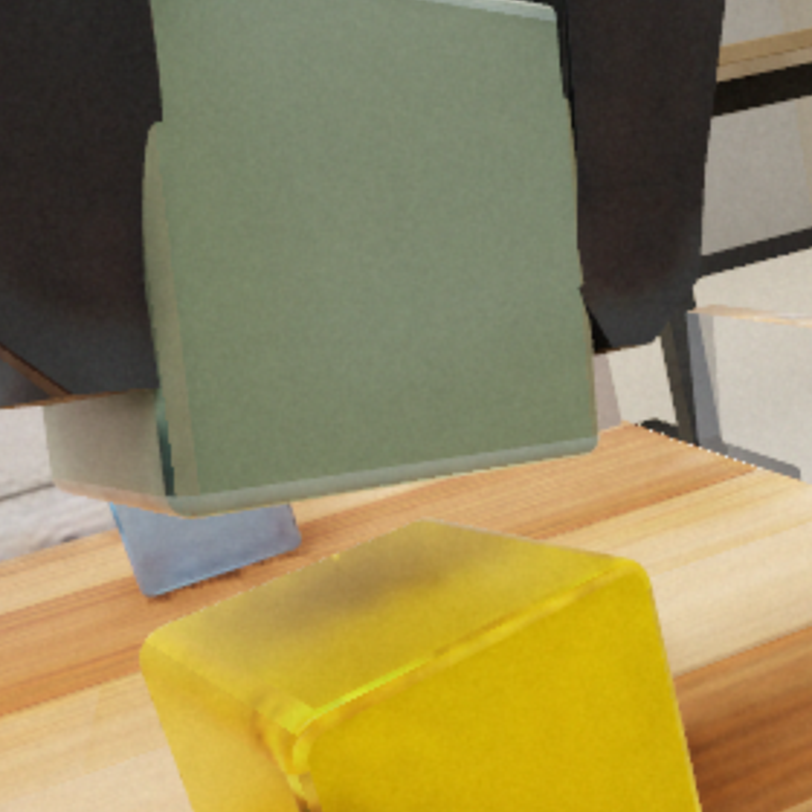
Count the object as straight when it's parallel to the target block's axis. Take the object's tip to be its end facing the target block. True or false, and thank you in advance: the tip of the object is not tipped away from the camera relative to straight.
True
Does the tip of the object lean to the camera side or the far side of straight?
It leans to the camera side, by 7°.
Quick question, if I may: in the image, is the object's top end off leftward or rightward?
It is off 10° rightward.
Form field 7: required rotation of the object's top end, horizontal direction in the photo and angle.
Left, 10°
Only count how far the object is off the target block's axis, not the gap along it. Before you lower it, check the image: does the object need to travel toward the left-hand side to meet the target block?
No
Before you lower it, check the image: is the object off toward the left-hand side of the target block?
Yes
